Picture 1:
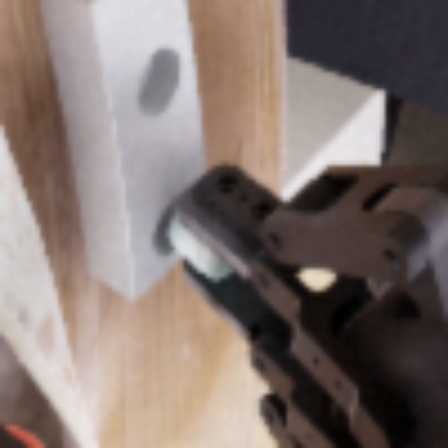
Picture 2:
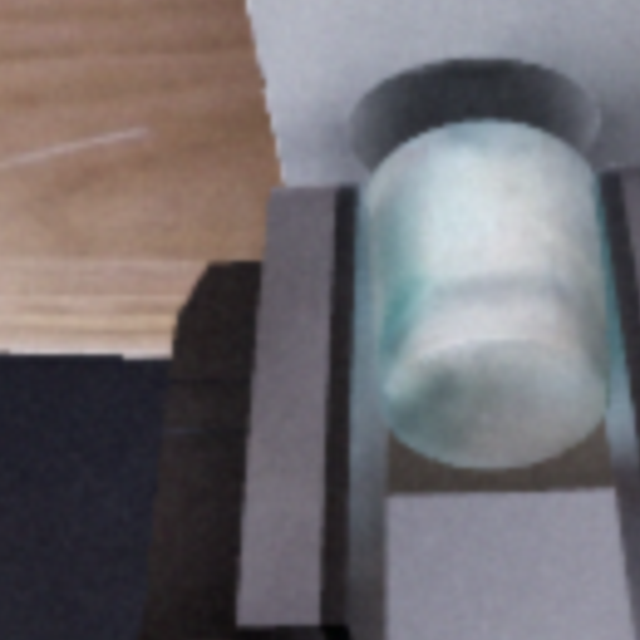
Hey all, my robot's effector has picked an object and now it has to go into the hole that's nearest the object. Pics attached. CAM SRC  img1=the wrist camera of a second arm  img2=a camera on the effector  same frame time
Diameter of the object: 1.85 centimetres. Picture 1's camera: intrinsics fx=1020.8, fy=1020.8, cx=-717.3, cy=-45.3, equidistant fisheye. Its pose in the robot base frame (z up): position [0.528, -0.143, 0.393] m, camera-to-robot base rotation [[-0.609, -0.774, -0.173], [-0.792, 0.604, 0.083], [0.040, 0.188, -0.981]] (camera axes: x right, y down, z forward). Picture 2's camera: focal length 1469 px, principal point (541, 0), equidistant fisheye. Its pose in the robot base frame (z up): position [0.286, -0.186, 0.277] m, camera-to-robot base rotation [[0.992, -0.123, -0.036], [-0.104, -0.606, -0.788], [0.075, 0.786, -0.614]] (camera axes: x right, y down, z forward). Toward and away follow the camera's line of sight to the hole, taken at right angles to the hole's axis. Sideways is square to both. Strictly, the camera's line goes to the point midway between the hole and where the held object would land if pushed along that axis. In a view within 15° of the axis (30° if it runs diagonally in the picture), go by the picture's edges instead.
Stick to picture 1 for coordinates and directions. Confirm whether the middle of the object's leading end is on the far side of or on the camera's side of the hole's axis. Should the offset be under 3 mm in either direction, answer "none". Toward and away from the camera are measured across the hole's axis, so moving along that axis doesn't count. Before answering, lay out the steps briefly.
Picture 1: leading end at (193, 220), hole at (174, 224)
Picture 2: leading end at (482, 206), hole at (473, 131)
Let g be the gap along the axis, d the offset away from picture 1's camera, and s the offset downward in picture 1
s ≈ -3.8 mm
In picture 1 it looks 4.8 mm out along the axis: 0.85 g + 0.53 d = 4.8
In picture 2 it looks 0.4 mm across the axis (right is positive): -0.81 d - 0.58 s = 0.4
Solving: g = 4.3 mm, d = 2.2 mm
Final answer: none
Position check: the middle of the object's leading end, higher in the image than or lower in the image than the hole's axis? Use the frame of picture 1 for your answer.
Higher
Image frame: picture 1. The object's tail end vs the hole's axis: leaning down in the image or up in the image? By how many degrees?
11° down
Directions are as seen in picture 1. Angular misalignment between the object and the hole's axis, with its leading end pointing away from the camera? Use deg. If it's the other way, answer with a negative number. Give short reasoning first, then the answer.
If it were straight, the object would be seen about 59° from end-on
It's seen about 51° from end-on
Its tail end leans 59 - 51 = 8° towards the camera, so its leading end points away from the camera
Final answer: 8
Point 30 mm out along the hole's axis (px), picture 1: (244, 265)
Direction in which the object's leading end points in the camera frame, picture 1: [0.17, -0.30, 0.94]
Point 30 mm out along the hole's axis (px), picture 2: (495, 498)
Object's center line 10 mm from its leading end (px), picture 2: (488, 302)
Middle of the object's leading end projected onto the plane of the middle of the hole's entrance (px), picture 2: (479, 161)
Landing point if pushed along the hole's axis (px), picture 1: (183, 214)
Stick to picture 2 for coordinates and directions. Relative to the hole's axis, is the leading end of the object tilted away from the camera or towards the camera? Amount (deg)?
14° away
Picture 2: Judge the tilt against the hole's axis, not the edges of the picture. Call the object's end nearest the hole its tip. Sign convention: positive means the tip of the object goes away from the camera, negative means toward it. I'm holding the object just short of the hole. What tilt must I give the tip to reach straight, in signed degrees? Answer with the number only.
-14
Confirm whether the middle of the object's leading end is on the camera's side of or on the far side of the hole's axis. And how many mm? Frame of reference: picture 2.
4.4 mm to the far side
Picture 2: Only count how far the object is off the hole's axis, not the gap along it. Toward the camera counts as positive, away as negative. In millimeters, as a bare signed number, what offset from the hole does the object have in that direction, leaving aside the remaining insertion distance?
-4.4
